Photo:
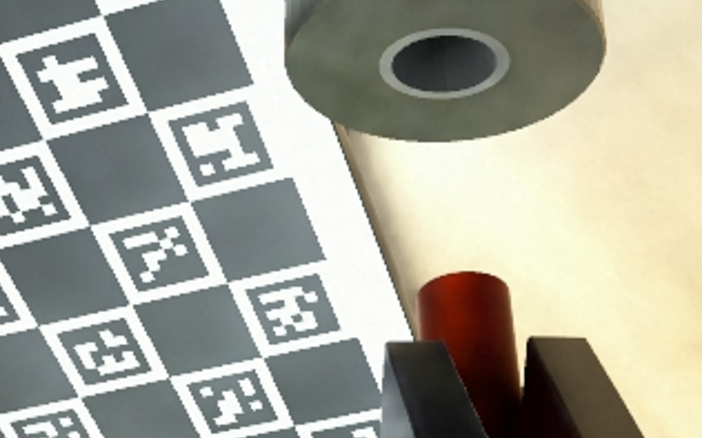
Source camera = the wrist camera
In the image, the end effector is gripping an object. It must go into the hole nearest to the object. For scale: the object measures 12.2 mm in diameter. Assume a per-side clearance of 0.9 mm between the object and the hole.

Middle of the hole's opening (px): (444,64)
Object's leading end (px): (462,291)
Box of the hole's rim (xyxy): [391, 35, 497, 92]
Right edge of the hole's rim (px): (497,61)
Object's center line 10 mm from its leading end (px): (469,361)
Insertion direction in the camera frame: [0.00, -0.90, 0.44]
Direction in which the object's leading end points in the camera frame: [-0.03, -0.86, 0.50]
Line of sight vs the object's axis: 63°
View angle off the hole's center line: 57°
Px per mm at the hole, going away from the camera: 4.0
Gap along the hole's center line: 29.5 mm
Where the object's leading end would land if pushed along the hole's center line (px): (453,96)
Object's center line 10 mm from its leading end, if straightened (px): (465,363)
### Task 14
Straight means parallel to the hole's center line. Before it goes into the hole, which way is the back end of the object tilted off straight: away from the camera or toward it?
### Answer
The back end is tilted 4° toward the camera.
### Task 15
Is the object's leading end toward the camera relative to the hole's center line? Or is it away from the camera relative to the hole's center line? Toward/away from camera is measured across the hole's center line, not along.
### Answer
Away
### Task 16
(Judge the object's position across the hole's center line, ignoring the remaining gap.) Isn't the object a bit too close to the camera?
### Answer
No
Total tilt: 5°
